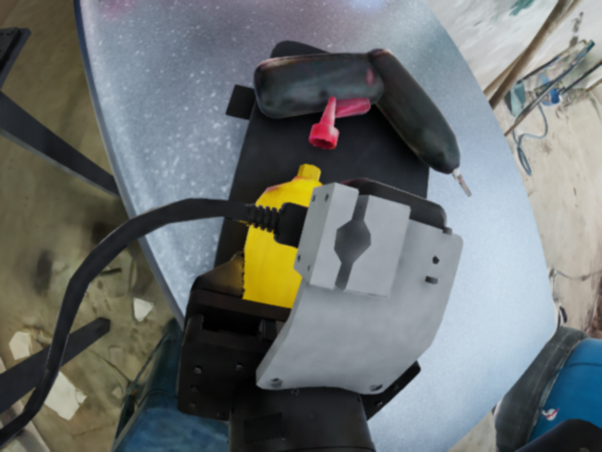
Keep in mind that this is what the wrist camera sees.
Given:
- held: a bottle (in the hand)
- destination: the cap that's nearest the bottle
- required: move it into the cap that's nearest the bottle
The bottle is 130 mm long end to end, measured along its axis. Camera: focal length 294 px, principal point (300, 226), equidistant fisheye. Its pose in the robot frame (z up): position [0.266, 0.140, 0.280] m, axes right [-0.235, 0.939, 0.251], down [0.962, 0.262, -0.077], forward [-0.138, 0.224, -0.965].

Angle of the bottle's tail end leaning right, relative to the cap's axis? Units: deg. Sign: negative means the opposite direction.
0.6
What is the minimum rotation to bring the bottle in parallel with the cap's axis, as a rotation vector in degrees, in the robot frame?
[0, 8, 1]
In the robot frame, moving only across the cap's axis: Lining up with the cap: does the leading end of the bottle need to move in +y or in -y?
+y
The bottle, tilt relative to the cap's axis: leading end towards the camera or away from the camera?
Away
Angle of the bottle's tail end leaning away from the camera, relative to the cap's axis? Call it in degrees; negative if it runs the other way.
-8.4
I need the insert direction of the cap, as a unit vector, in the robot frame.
[-1.00, 0.00, 0.08]
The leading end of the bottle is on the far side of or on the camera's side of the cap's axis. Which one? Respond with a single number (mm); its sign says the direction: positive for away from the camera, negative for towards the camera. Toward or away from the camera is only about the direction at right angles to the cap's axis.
4.1
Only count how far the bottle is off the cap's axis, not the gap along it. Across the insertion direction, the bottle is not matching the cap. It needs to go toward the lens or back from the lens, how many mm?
Toward the lens, 4.1 mm.
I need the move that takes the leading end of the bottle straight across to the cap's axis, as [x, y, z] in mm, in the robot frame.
[0.4, 2.5, 4.8]
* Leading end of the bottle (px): (310, 169)
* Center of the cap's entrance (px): (322, 143)
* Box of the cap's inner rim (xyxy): [310, 138, 333, 148]
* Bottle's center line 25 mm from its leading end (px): (301, 201)
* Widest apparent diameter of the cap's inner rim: 24 px
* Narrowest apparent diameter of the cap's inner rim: 8 px
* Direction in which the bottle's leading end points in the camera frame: [0.24, -0.95, 0.20]
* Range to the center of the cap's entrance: 21.1 cm
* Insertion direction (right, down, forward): [0.25, -0.97, 0.06]
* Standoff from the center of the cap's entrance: 19.3 mm
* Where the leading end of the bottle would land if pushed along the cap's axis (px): (317, 144)
